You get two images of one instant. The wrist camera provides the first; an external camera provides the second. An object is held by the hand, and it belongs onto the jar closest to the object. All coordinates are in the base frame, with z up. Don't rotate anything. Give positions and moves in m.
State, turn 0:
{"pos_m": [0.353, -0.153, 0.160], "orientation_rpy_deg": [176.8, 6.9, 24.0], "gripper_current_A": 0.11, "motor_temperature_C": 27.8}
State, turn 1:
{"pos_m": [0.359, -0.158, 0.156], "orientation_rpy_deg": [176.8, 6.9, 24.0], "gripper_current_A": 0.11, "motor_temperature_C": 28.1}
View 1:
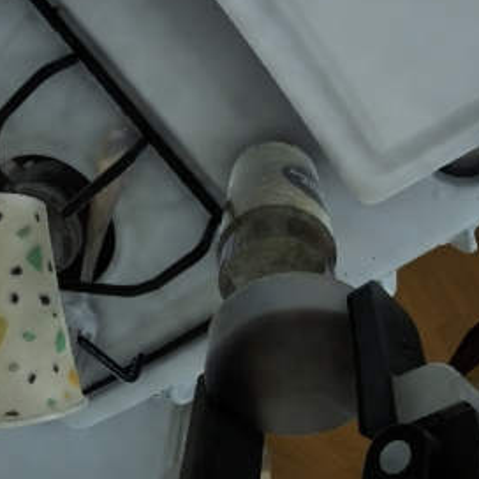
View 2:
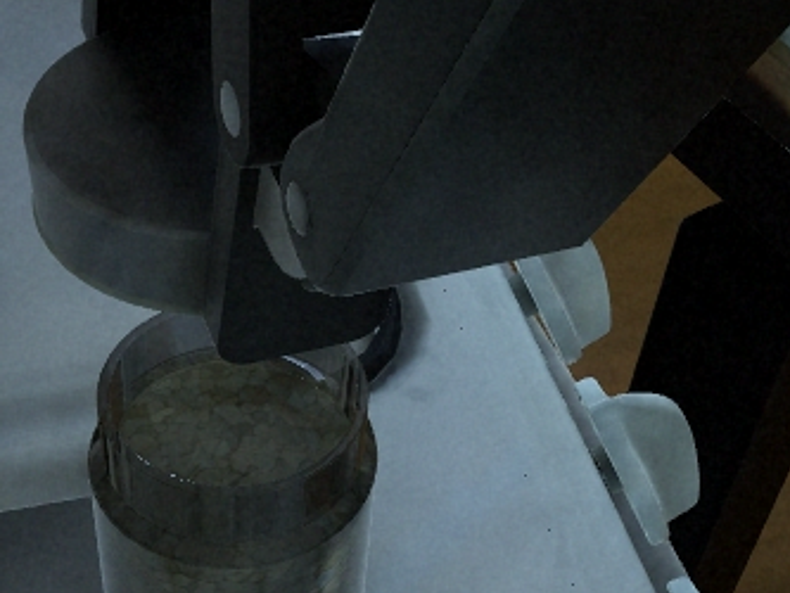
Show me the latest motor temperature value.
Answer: 28.1 C

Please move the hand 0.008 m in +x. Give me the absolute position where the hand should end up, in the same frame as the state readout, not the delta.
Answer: [0.367, -0.158, 0.156]
